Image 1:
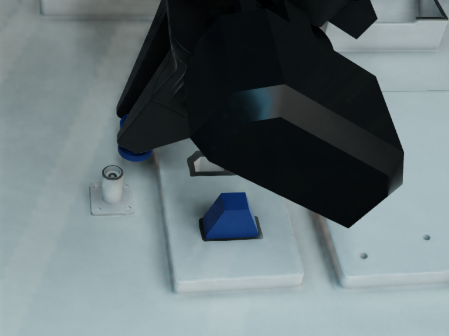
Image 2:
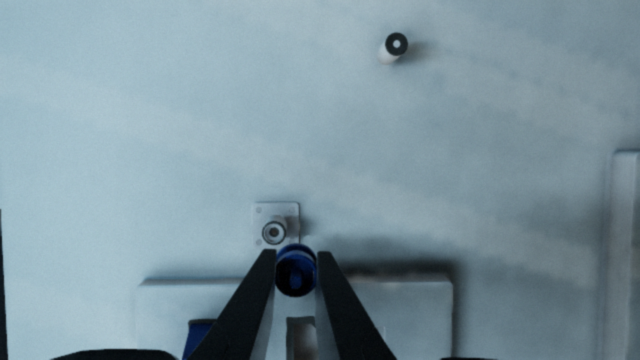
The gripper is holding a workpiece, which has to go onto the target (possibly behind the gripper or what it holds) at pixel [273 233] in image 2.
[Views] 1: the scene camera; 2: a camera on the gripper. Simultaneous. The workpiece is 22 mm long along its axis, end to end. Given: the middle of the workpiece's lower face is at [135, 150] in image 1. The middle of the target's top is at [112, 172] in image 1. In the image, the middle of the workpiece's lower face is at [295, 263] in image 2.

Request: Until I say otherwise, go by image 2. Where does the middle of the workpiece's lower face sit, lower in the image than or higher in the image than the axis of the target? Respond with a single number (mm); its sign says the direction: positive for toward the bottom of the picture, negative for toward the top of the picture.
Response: 9.6
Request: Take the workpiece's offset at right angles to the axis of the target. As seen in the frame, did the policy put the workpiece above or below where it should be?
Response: Below
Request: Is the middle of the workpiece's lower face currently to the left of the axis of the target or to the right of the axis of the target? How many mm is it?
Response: 7.4 mm right
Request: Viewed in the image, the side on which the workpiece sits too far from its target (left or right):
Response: Right
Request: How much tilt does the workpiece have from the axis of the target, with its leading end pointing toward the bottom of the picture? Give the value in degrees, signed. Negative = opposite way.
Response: 0
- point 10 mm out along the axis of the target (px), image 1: [113, 154]
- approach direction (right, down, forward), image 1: [-0.11, 0.71, 0.70]
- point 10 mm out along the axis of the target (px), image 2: [272, 239]
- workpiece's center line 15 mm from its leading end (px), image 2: [295, 276]
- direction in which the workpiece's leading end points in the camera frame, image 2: [-0.06, -0.07, 1.00]
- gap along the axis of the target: 4.8 mm
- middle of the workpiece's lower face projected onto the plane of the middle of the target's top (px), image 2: [295, 260]
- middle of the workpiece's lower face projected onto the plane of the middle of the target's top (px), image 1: [135, 158]
